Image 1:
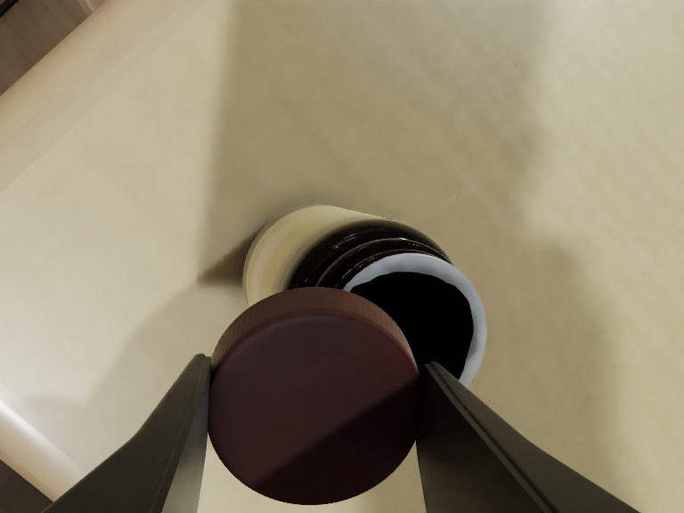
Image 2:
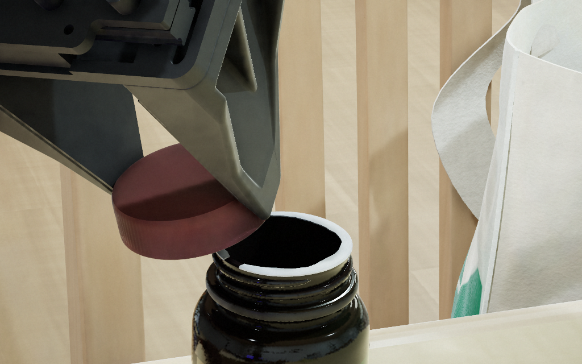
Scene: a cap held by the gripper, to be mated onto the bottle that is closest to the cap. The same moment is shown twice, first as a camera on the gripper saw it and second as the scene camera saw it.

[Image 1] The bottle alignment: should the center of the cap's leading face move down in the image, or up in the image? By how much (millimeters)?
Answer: Up, 6 mm

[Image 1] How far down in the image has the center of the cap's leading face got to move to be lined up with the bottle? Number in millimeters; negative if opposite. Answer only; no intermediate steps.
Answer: -6

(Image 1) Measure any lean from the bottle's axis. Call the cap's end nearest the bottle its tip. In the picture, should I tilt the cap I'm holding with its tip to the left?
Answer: Yes

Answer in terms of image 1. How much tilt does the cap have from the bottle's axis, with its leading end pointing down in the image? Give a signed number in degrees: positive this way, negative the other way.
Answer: -10

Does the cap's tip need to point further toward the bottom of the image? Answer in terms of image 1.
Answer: Yes
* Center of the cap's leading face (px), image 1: (312, 383)
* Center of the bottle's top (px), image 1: (408, 338)
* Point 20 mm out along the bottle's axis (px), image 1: (446, 363)
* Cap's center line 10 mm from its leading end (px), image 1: (315, 409)
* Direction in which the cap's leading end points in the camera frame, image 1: [-0.10, -0.30, 0.95]
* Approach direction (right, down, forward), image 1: [-0.26, -0.12, 0.96]
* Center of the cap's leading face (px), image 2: (196, 215)
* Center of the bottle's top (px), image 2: (282, 241)
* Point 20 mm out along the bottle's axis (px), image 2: (284, 171)
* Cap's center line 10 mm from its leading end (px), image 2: (187, 183)
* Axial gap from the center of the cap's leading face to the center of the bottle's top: 5 mm
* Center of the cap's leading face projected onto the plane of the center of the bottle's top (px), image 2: (196, 233)
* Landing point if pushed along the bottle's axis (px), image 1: (306, 376)

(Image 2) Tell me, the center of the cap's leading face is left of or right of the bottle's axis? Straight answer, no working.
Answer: Left

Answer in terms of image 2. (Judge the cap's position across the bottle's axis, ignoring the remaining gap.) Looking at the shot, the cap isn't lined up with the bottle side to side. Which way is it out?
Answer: Left
